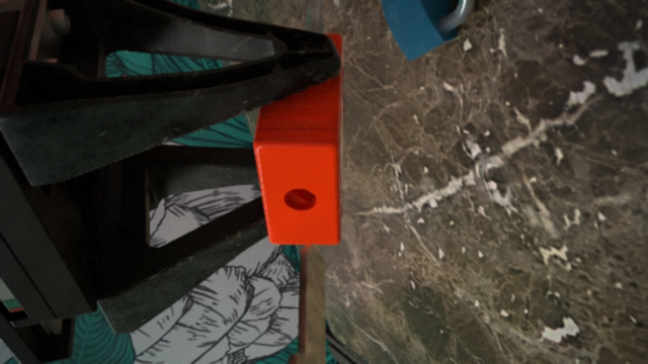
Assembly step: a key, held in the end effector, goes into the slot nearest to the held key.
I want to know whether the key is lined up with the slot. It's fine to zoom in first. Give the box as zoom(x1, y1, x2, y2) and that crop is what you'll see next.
zoom(180, 80, 440, 340)
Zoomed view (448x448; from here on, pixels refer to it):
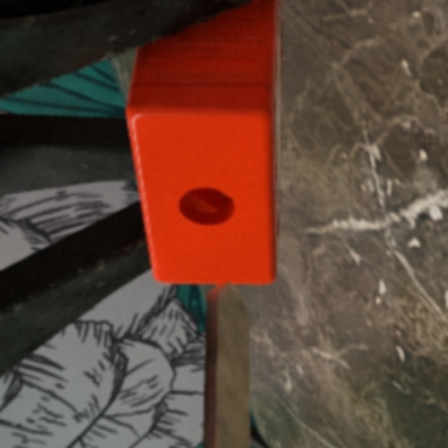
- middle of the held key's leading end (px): (228, 287)
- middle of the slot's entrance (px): (206, 206)
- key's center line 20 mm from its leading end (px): (226, 418)
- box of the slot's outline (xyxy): [178, 187, 235, 225]
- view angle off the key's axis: 55 degrees
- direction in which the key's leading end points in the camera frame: [0.00, -0.75, 0.66]
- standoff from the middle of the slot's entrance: 14 mm
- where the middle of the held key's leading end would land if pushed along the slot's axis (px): (233, 208)
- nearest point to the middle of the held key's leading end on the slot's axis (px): (199, 285)
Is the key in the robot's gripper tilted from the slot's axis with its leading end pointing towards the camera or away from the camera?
towards
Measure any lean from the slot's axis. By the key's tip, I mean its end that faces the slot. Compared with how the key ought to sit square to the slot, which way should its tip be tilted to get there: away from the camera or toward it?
Away from the camera
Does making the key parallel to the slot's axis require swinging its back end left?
yes
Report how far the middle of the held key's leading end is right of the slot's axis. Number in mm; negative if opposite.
4
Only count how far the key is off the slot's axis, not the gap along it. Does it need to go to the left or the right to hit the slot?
left
